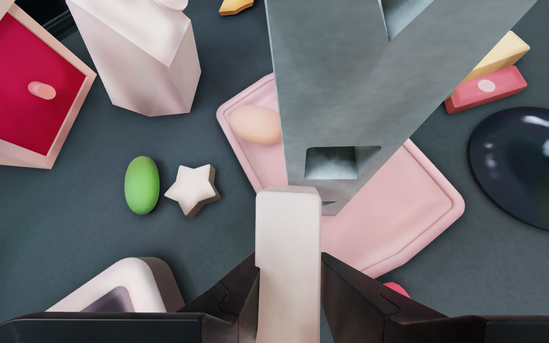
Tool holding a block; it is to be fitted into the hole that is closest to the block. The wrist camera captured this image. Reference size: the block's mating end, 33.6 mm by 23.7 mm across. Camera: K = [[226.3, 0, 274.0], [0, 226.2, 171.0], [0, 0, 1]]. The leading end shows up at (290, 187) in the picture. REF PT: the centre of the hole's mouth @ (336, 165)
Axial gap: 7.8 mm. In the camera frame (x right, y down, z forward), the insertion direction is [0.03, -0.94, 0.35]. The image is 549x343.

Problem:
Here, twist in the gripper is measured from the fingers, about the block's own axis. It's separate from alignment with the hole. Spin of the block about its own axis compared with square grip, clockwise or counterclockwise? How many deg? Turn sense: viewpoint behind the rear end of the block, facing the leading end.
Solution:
counterclockwise, 10 degrees
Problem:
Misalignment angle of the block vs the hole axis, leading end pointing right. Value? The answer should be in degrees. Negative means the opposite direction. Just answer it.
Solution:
3
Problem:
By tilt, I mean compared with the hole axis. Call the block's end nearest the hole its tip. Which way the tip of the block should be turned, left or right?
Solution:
It should be turned to the left.
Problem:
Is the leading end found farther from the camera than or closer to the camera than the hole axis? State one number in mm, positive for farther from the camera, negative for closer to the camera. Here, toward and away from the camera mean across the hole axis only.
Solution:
3.4
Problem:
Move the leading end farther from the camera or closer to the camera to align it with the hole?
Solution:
closer
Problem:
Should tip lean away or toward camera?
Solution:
away
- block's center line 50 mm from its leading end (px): (287, 305)
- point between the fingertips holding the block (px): (284, 263)
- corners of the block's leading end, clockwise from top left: (255, 190), (270, 183), (316, 185), (320, 192)
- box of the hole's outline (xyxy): [303, 145, 383, 179]
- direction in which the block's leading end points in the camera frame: [0.02, -1.00, -0.02]
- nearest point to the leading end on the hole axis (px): (337, 184)
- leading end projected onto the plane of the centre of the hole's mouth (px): (291, 169)
